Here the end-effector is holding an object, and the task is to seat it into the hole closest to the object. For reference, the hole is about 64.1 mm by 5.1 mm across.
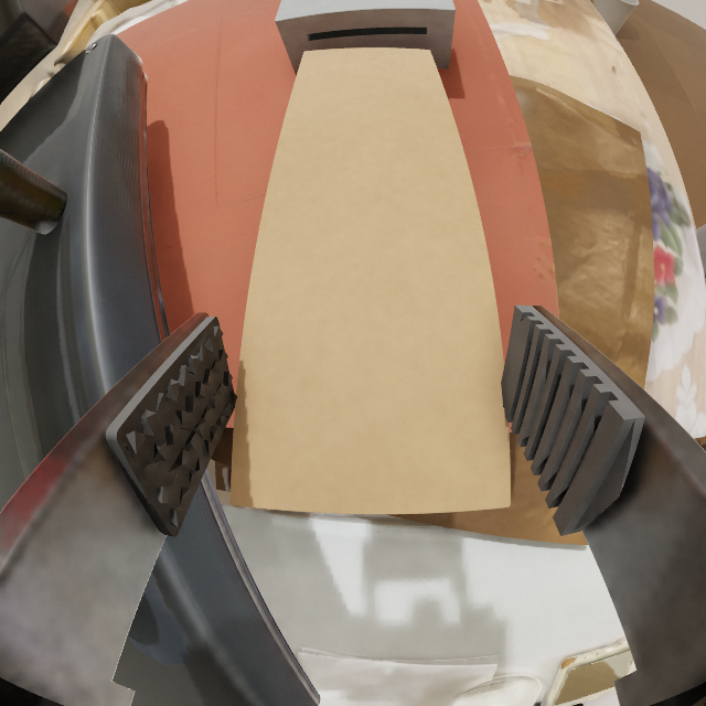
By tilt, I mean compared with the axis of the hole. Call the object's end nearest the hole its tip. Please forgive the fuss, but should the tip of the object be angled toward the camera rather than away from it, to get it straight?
Yes
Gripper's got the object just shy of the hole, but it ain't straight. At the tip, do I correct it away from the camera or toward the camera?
Toward
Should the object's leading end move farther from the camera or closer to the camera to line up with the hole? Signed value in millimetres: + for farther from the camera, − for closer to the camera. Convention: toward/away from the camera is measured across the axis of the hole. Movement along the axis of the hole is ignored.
2.9
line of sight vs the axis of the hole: 34°
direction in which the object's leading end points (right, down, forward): [0.02, -0.96, 0.30]
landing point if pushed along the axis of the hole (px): (367, 27)
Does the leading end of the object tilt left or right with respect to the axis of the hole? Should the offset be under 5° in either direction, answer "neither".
neither
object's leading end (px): (367, 50)
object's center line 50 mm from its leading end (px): (368, 96)
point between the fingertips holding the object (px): (371, 359)
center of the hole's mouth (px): (366, 31)
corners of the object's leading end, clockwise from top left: (304, 51), (430, 49), (429, 54), (304, 56)
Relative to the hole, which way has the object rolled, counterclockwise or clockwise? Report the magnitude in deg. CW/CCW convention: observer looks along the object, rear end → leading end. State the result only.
clockwise, 4°
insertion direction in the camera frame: [0.02, -1.00, 0.05]
